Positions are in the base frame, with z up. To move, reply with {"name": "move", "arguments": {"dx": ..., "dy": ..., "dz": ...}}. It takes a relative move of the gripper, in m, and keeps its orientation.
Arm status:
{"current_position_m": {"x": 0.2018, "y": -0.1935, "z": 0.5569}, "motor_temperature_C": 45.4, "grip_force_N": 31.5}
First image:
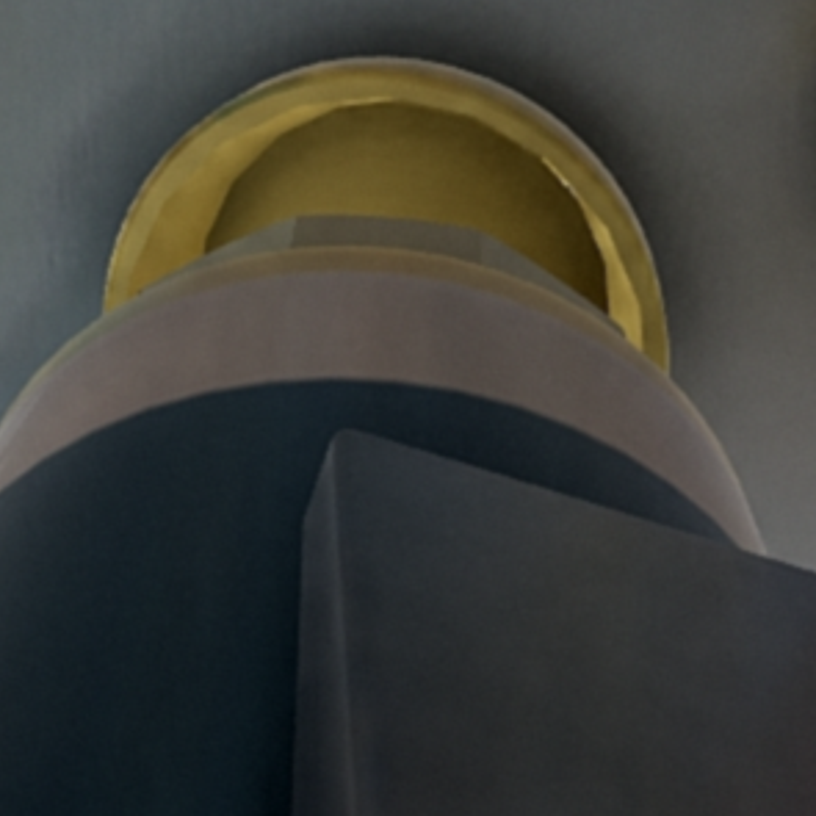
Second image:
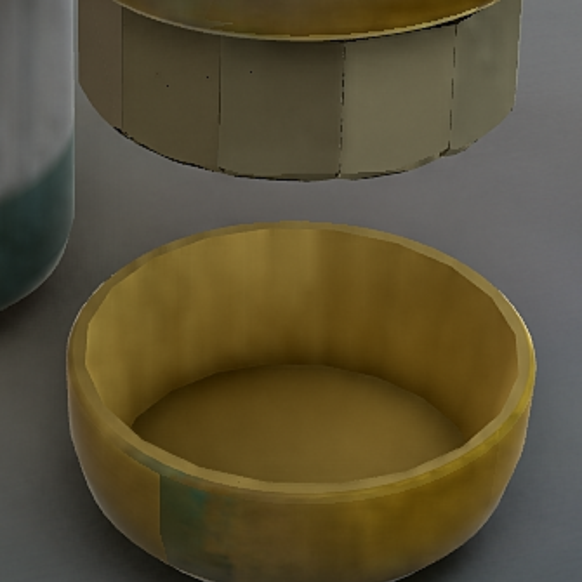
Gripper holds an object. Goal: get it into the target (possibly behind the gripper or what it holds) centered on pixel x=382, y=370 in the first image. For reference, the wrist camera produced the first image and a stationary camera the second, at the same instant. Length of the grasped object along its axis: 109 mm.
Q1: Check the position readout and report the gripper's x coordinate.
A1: 0.2018 m
